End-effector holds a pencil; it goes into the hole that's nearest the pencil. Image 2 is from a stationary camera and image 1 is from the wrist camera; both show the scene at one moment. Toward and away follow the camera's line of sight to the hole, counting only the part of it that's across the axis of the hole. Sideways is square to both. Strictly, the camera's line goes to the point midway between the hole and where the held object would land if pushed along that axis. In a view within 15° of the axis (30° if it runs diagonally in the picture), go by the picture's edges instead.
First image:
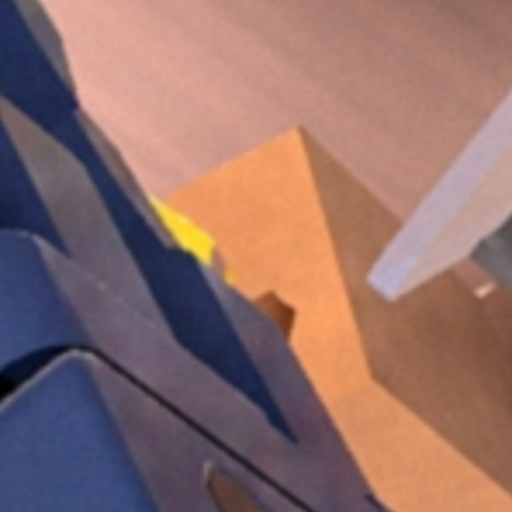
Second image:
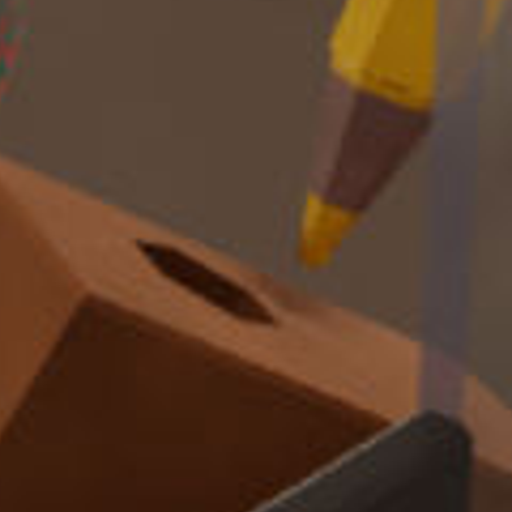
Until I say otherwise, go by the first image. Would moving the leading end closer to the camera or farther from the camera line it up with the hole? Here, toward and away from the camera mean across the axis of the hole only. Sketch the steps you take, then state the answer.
The first image: leading end at (229, 280), hole at (262, 327)
The second image: leading end at (308, 263), hole at (206, 282)
Let g be the gap along the axis, d the offset away from the first image's camera, and s the offset downward in the first image
s ≈ -1.8 mm
In the first image it looks 6.5 mm out along the axis: 0.61 g + 0.79 d = 6.5
In the second image it looks 3.9 mm out along the axis: 0.98 g + 0.18 d + 0.09 s = 3.9
Solving: g = 3.1 mm, d = 5.9 mm
=> closer

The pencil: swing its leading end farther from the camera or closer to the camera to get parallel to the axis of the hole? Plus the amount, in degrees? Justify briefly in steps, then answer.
If it were straight, the pencil would be seen about 39° from end-on
It's seen about 30° from end-on
Its back end leans 39 - 30 = 9° closer to the camera, so its leading end points farther from the camera
=> closer, 9°
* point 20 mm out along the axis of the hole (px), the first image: (178, 258)
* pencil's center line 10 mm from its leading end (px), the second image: (379, 105)
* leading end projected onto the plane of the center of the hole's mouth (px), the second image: (279, 309)
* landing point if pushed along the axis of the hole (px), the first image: (242, 291)

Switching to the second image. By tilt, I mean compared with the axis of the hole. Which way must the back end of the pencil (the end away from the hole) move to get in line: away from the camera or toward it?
Away from the camera

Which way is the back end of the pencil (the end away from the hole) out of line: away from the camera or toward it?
Toward it

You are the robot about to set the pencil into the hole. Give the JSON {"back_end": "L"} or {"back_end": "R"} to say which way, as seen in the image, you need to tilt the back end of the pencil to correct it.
{"back_end": "R"}

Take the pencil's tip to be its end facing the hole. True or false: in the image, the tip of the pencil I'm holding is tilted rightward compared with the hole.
True
